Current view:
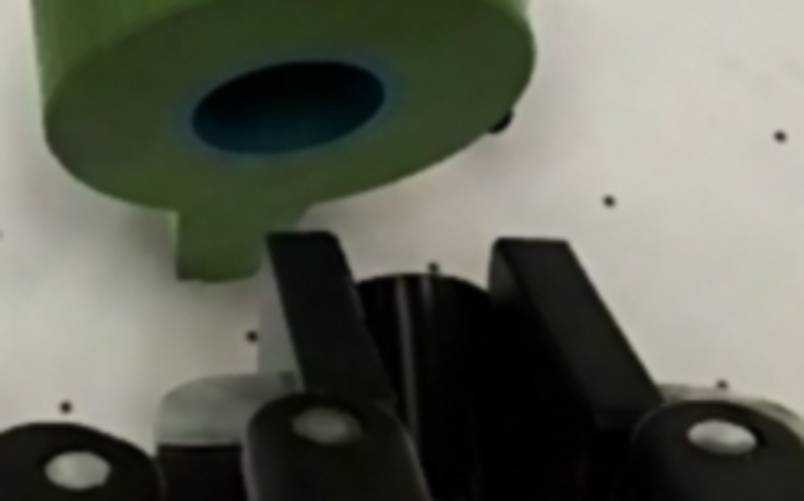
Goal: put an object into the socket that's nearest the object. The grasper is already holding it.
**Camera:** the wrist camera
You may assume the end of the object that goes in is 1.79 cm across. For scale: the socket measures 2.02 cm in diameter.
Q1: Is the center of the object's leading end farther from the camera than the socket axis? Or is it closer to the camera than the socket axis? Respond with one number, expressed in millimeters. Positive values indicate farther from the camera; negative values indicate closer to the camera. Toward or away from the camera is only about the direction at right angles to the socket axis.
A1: 3
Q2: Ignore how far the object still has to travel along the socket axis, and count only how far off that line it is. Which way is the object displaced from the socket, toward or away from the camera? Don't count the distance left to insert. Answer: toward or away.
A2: away
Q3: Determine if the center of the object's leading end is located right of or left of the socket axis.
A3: Right
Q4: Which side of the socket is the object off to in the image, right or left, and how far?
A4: Right, 8 mm
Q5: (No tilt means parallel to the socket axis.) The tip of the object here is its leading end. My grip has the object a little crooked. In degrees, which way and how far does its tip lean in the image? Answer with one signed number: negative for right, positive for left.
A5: -7.0°
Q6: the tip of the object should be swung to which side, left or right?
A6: left
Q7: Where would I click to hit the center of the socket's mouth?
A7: (287, 109)
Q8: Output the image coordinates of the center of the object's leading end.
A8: (407, 302)
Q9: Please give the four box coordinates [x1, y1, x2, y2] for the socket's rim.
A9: [191, 60, 384, 154]
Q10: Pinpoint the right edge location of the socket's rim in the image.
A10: (384, 91)
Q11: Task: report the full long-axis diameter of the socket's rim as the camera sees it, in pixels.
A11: 196
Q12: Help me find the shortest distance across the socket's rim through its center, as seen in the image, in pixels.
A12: 88
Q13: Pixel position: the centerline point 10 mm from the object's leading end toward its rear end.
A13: (414, 398)
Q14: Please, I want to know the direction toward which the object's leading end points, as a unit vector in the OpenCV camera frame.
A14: [0.04, -0.89, 0.45]
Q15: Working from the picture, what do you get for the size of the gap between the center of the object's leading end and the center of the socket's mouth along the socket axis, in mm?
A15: 22
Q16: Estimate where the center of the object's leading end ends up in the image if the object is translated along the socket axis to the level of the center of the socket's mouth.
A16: (366, 106)
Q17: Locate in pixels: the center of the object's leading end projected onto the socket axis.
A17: (323, 307)
